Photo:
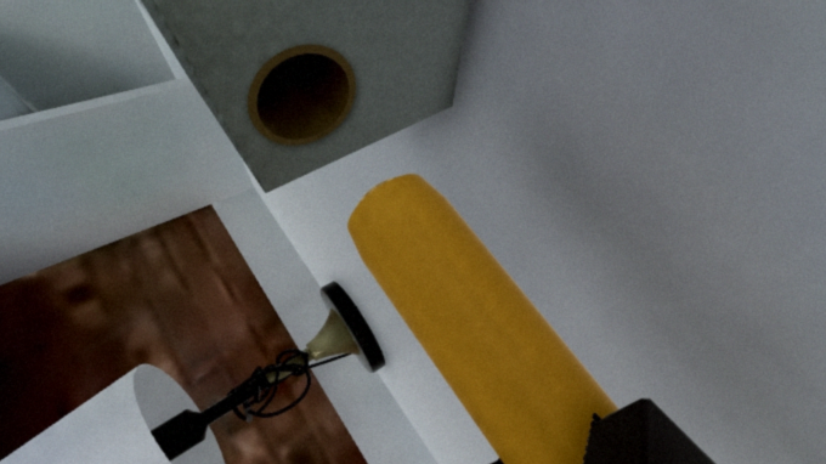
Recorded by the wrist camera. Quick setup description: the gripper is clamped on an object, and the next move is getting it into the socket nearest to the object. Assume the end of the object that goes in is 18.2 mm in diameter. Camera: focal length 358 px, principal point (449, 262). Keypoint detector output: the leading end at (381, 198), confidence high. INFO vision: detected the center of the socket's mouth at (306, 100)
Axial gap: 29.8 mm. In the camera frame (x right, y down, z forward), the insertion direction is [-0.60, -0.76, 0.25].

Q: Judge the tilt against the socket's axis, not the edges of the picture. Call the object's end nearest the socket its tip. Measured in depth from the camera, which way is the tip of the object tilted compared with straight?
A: Toward the camera

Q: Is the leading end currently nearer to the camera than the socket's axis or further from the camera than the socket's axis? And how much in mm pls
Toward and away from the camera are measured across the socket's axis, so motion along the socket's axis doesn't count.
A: Nearer, 3.1 mm

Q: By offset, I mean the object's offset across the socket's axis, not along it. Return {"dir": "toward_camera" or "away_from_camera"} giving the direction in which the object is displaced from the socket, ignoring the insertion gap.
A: {"dir": "toward_camera"}
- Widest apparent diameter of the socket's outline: 97 px
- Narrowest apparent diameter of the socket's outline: 80 px
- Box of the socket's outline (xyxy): [256, 53, 349, 139]
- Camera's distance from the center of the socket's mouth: 8.6 cm
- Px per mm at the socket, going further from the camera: 4.0
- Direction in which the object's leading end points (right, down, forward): [-0.60, -0.78, 0.19]
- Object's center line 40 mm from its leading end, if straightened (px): (528, 389)
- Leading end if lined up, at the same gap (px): (386, 204)
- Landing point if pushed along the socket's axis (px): (297, 90)
